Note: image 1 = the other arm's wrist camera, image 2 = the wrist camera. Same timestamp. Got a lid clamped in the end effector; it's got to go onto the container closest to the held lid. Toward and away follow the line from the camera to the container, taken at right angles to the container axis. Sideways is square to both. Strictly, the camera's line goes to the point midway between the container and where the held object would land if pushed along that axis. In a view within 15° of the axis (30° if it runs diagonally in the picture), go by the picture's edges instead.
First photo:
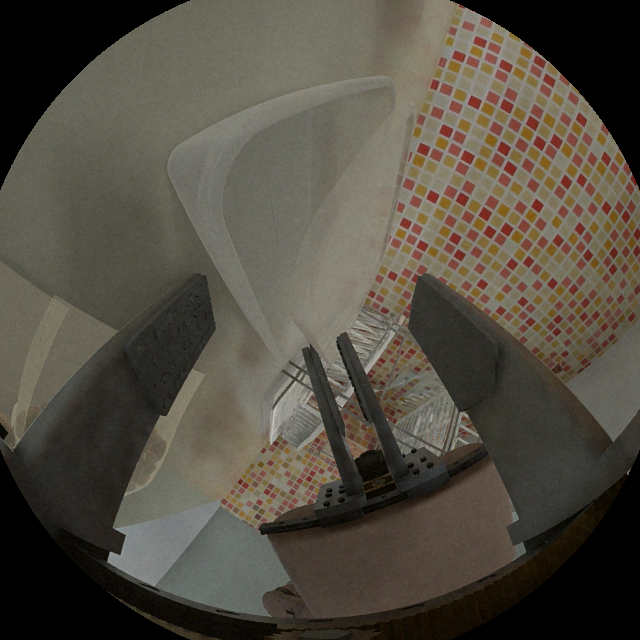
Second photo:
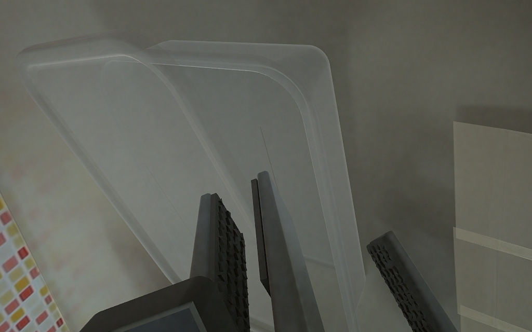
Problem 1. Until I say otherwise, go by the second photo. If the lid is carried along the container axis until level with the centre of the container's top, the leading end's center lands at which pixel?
(200,187)

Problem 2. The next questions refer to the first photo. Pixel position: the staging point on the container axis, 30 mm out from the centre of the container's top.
(380,275)

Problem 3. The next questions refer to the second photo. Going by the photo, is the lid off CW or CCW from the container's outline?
It's off 9° CCW.

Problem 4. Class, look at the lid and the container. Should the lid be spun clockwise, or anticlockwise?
clockwise

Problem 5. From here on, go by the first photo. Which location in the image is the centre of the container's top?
(330,248)

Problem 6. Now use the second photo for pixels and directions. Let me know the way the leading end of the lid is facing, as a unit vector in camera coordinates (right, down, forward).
[0.58, -0.63, 0.52]

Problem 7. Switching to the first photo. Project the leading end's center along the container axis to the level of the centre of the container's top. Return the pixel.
(339,250)

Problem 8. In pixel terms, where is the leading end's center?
(362,262)

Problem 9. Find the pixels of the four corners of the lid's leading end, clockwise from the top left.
(411,89), (379,258), (328,365), (267,288)

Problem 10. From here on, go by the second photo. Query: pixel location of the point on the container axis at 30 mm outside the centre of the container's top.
(191,261)

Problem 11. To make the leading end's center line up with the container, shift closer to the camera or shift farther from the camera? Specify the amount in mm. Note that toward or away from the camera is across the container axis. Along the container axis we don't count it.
1.2 mm farther

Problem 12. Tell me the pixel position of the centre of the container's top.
(230,216)

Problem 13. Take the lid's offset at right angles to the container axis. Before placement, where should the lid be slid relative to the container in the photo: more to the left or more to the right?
It should be slid more to the right.

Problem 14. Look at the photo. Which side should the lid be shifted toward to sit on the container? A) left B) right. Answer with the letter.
B

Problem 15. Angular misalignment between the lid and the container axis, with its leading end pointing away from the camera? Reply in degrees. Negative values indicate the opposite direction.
-6

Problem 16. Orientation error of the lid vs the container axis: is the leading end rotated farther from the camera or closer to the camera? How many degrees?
6 degrees closer

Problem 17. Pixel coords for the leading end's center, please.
(178,209)
